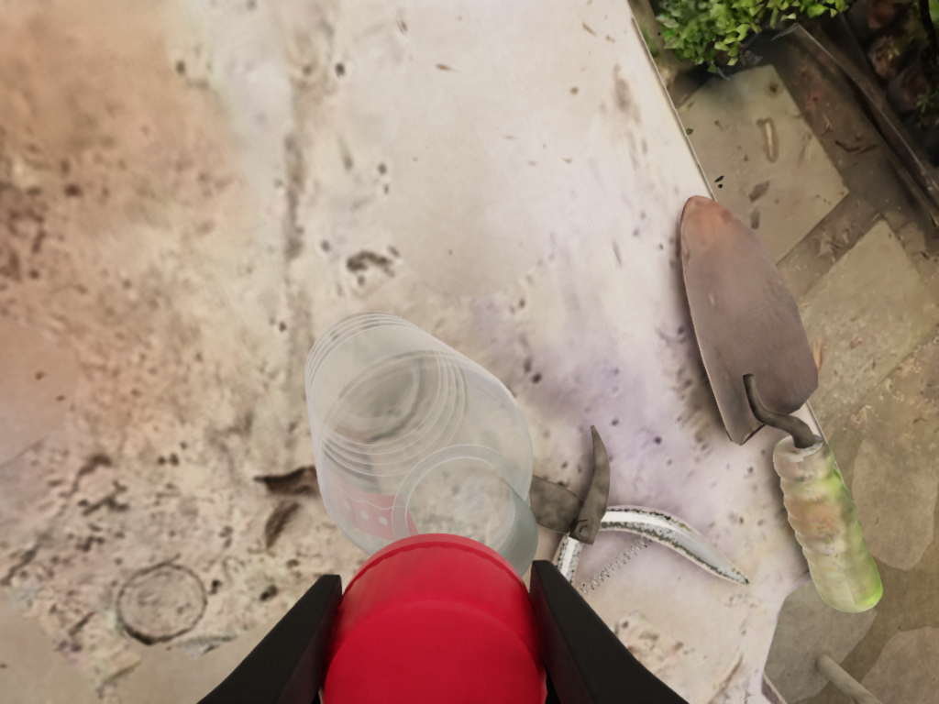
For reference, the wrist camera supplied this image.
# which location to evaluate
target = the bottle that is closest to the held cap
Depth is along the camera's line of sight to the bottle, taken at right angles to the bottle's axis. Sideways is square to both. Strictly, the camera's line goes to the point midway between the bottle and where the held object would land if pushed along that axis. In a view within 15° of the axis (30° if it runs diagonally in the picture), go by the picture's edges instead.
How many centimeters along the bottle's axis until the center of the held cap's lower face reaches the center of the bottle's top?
2.87 cm

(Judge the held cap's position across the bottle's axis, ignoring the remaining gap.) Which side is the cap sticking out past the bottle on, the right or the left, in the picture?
left

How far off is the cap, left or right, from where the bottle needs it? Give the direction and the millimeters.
14.1 mm left

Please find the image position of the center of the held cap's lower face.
(436, 624)

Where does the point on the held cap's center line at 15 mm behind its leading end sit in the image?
(433, 687)

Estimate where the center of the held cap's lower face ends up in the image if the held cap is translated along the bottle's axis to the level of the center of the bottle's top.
(406, 547)

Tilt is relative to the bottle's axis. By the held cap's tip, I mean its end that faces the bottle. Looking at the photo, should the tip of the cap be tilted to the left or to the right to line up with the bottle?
To the left.

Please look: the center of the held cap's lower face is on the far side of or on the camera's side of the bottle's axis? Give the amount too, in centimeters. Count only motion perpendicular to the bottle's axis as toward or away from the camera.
Camera's side, 0.79 cm

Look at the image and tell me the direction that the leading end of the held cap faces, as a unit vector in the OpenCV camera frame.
[-0.02, -0.17, 0.98]

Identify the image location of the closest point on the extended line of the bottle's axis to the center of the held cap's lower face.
(530, 616)

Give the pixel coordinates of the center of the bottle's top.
(482, 543)
